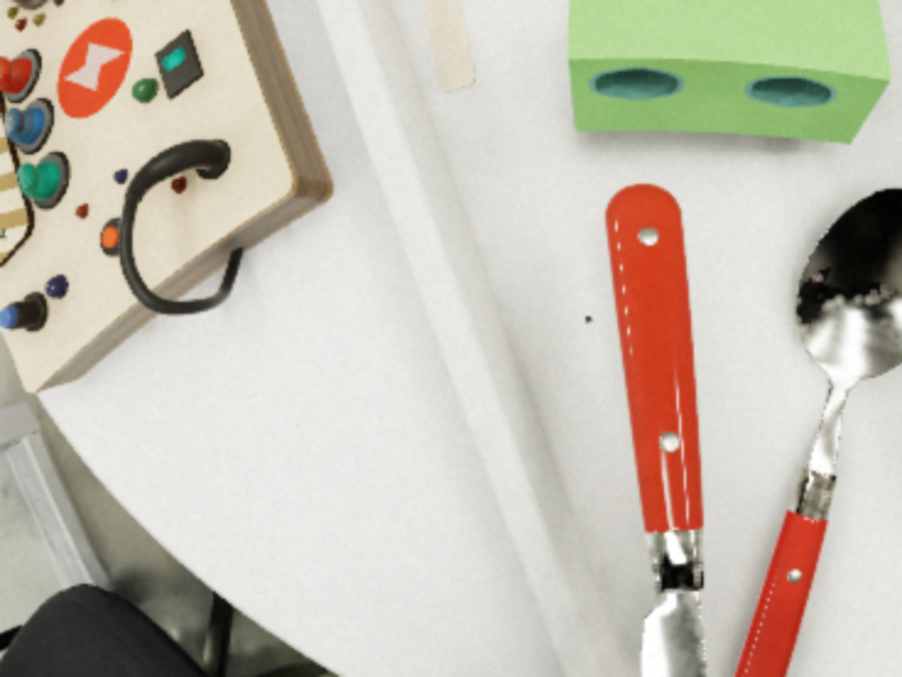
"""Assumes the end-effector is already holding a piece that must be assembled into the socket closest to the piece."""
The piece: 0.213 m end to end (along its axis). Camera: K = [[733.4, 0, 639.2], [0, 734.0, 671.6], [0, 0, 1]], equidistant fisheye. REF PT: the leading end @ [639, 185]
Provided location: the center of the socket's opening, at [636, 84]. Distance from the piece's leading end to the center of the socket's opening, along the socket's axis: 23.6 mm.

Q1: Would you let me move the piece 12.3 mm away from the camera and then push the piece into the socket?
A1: No. That move goes the wrong way. Tilt the piece's tail end 4 deg left, pivoting on its leading end. Move the piece 12.3 mm towards the camera. Then guide it straight in.
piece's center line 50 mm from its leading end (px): [659, 373]
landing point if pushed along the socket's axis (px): [638, 109]
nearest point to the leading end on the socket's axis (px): [637, 162]
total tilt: 5 deg
